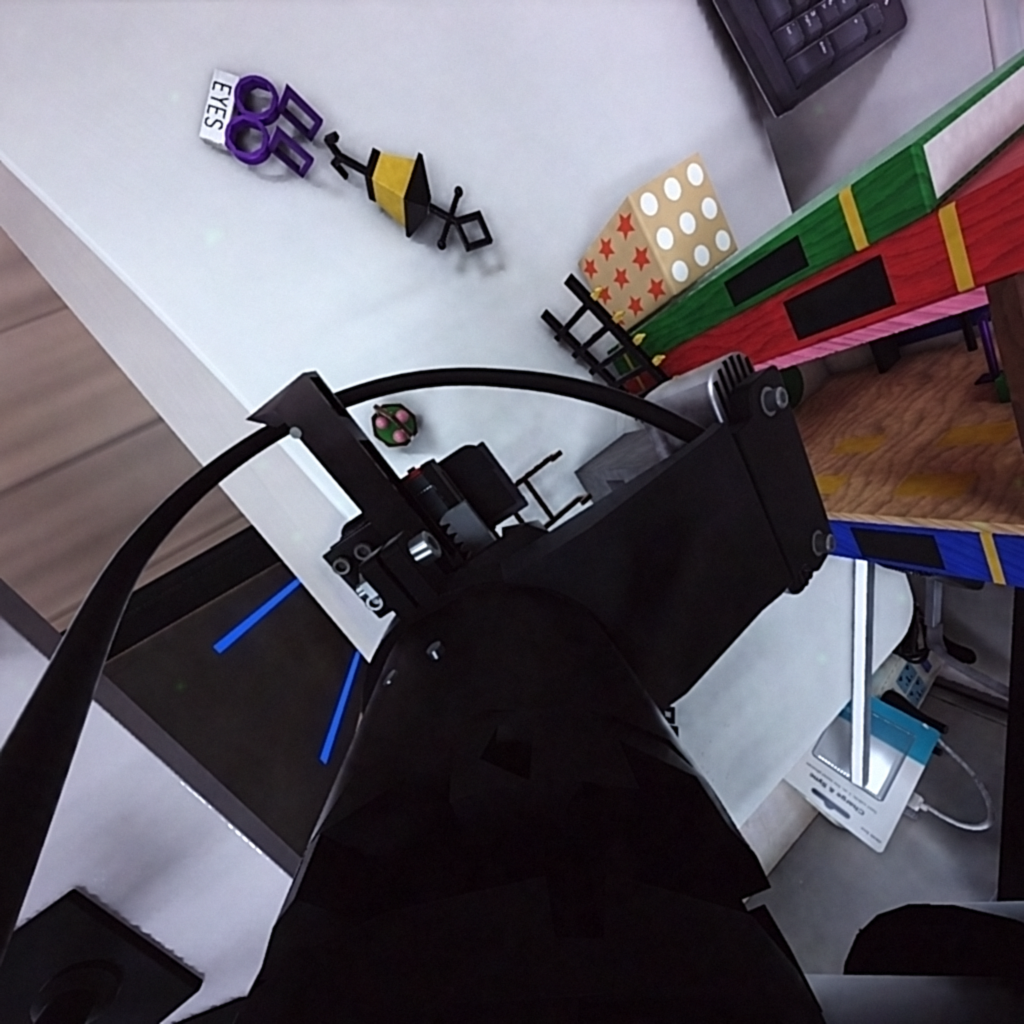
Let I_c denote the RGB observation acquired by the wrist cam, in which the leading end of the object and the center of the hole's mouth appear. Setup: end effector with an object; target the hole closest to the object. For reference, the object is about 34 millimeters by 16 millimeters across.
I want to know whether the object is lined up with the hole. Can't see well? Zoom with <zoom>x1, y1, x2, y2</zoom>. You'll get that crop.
<zoom>450, 340, 700, 590</zoom>
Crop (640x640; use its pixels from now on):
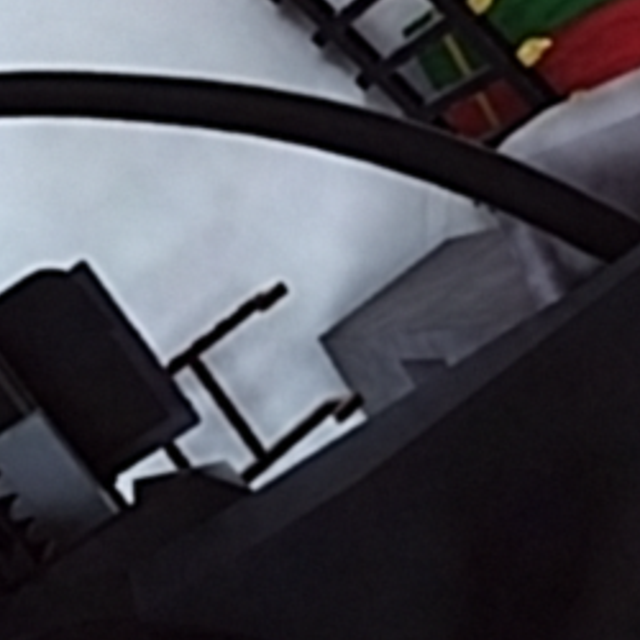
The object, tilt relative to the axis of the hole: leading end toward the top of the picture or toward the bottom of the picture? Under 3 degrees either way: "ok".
ok
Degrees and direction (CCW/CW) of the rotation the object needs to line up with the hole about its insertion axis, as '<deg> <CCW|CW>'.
5 CW
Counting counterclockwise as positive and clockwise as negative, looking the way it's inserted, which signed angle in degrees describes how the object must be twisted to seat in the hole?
-5°
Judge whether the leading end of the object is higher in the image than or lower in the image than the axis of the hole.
Higher
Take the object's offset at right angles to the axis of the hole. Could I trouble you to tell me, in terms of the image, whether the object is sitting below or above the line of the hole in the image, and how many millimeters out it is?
Above, 35.4 mm
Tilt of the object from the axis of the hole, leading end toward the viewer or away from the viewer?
Away
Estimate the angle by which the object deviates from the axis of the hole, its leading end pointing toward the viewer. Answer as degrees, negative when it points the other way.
-4
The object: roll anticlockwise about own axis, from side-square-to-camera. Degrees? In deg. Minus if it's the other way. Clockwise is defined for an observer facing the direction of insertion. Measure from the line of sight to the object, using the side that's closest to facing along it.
-11
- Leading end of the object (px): x=309, y=346
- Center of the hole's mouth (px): x=456, y=420
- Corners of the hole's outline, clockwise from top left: x=398, y=359, x=444, y=358, x=516, y=484, x=466, y=475
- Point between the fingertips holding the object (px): x=90, y=518
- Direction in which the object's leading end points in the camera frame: [0.75, -0.61, 0.26]
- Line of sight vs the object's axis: 63 degrees
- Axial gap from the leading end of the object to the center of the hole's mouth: 19.6 mm
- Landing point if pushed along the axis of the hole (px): x=370, y=300
